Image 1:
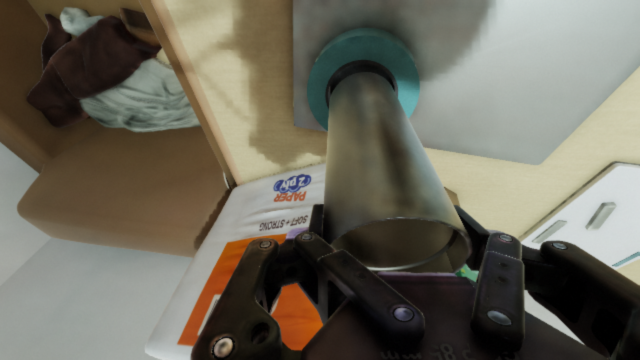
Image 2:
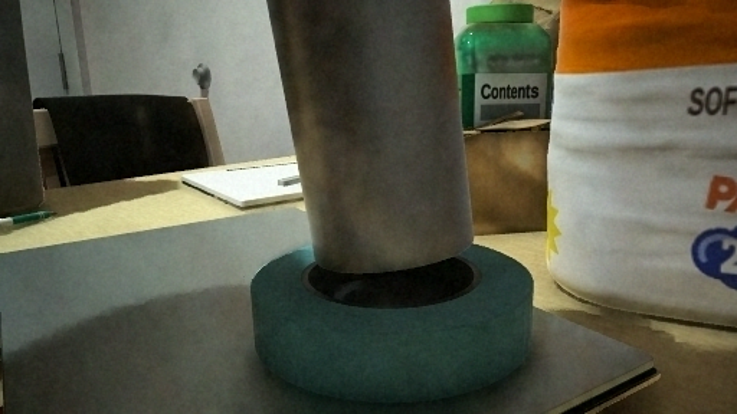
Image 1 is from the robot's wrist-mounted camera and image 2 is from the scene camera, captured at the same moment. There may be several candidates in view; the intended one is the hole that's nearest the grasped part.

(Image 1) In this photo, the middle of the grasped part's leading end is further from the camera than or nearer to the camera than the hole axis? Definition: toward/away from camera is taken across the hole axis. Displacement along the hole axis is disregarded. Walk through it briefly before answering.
Image 1: leading end at [361, 104], hole at [360, 97]
Image 2: leading end at [394, 250], hole at [390, 272]
Let g be the gap along the axis, d the offset away from image 1's camera, and s the offset to the right in image 1
s ≈ 1.7 mm
In image 1 it looks 7.7 mm out along the axis: 0.45 g + 0.89 d - 0.01 s = 7.7
In image 2 it looks 9.9 mm out along the axis: 0.94 g + 0.22 d + 0.26 s = 9.9
Solving: g = 9.1 mm, d = 4.1 mm
So: further
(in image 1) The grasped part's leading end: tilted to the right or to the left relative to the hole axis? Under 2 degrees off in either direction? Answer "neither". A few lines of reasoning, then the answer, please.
Leading end at [361, 104]
50 mm back along its center line: [366, 128]
If it were straight, that would be at [359, 130]
The difference has a component of 7.0 px to the right
At about 1.04 px/mm, that's 7.0 / 1.04 = 6.7 mm
Its rear end leans asin(6.7 / 50) = 8° that way, so its leading end points to the left
So: left
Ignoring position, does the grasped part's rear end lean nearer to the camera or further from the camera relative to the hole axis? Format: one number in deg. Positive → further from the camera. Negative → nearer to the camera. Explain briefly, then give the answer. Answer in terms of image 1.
Leading end at [361, 104]
50 mm back along its center line: [366, 128]
If it were straight, that would be at [359, 130]
The difference has a component of 2.1 px nearer to the camera
At about 0.87 px/mm, that's 2.1 / 0.87 = 2.4 mm
Its rear end leans asin(2.4 / 50) = 3° that way, so its leading end points further from the camera
So: -3
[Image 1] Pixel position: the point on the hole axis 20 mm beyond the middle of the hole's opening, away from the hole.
[359, 106]
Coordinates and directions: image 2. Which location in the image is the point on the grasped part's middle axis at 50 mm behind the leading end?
[378, 142]
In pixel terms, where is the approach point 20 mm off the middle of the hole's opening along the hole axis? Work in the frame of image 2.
[389, 230]
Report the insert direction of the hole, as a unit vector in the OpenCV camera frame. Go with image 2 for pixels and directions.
[0.03, 0.97, 0.23]
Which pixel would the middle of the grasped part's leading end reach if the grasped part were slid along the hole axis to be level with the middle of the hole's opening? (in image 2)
[394, 269]
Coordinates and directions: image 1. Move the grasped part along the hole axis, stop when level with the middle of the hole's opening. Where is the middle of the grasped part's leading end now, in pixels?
[361, 100]
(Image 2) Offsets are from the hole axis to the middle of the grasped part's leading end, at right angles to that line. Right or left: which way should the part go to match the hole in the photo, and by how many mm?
Left, 1.9 mm
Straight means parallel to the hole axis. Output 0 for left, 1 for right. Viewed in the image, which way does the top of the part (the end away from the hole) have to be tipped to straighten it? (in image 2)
1
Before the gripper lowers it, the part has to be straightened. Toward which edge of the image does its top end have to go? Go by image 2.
Right
